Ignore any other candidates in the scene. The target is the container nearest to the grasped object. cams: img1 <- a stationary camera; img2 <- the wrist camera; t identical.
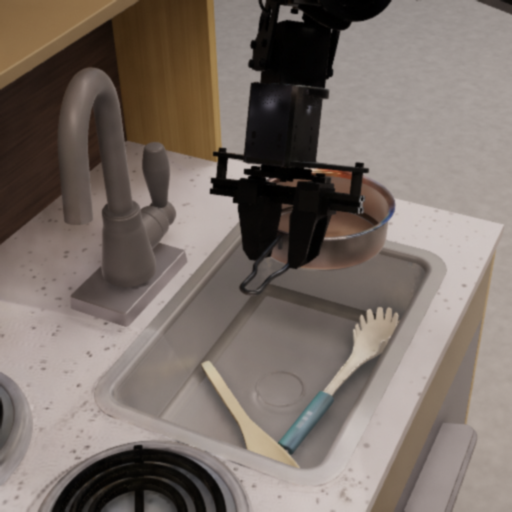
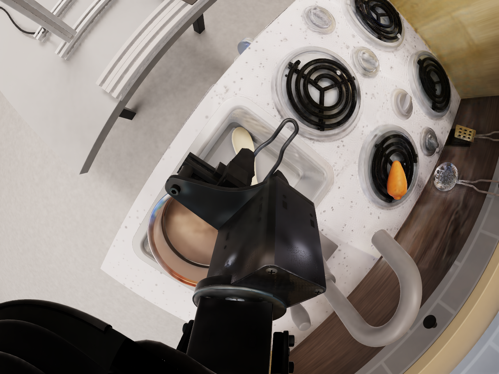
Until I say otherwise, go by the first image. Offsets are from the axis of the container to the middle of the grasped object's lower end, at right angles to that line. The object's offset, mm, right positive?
27.2 mm
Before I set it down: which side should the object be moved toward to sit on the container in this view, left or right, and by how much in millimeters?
Left, 27.2 millimeters
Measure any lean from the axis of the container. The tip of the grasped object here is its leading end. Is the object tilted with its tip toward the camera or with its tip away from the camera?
It's tilted 5° with its tip toward the camera.
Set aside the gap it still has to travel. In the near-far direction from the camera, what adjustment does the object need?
Move it farther from the camera.
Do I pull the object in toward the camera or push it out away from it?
Push it out away from the camera, 10.8 mm.
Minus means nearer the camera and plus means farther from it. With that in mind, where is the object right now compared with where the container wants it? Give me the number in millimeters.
-10.8 mm
